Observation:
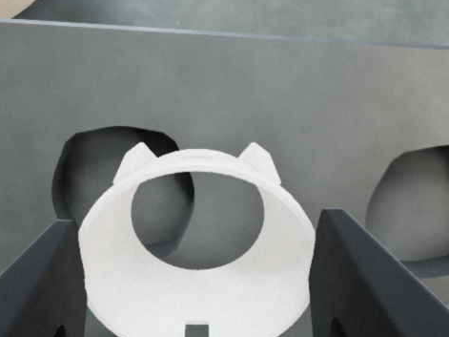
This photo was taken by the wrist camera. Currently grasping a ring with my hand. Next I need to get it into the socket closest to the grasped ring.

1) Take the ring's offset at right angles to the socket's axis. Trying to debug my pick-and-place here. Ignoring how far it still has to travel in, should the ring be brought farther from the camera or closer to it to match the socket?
Farther
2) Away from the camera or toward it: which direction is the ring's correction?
Away from the camera.
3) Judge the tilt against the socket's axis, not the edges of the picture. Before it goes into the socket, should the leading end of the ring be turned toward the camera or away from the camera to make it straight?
away
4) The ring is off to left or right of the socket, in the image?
Right
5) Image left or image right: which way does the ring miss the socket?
Image right
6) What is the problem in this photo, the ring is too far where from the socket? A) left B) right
B
